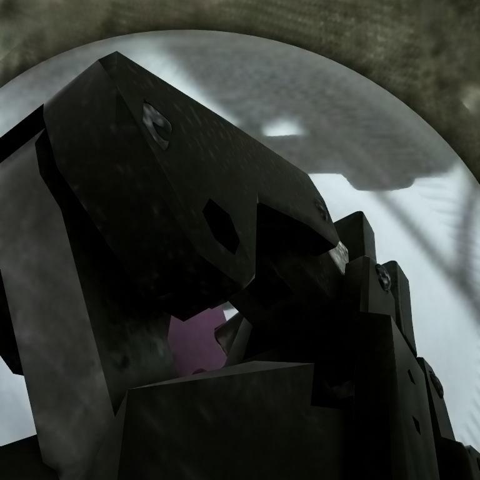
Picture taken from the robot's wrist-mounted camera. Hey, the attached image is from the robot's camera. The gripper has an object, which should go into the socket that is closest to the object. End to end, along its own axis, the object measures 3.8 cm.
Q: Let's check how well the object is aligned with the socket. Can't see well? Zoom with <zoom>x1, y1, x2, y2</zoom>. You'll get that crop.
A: <zoom>80, 290, 250, 460</zoom>
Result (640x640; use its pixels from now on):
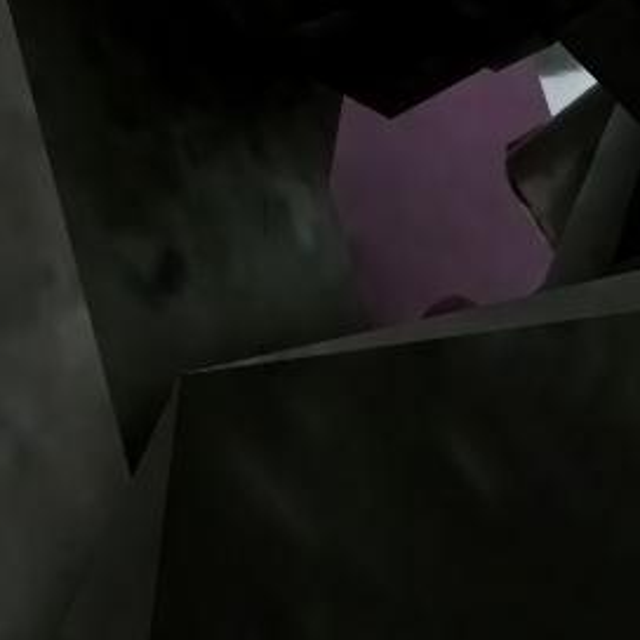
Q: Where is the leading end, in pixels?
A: (556, 234)
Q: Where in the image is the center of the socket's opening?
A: (491, 400)
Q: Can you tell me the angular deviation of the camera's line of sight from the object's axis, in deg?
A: 82
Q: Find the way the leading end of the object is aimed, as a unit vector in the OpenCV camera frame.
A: [-0.81, 0.58, 0.00]
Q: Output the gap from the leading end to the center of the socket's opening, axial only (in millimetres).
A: 10.7
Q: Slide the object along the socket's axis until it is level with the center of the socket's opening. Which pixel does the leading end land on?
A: (439, 304)
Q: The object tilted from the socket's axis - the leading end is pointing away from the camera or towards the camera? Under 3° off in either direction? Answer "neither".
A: Towards
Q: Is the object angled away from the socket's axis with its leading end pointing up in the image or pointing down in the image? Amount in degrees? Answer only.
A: 5° down
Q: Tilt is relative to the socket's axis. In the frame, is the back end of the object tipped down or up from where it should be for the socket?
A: up
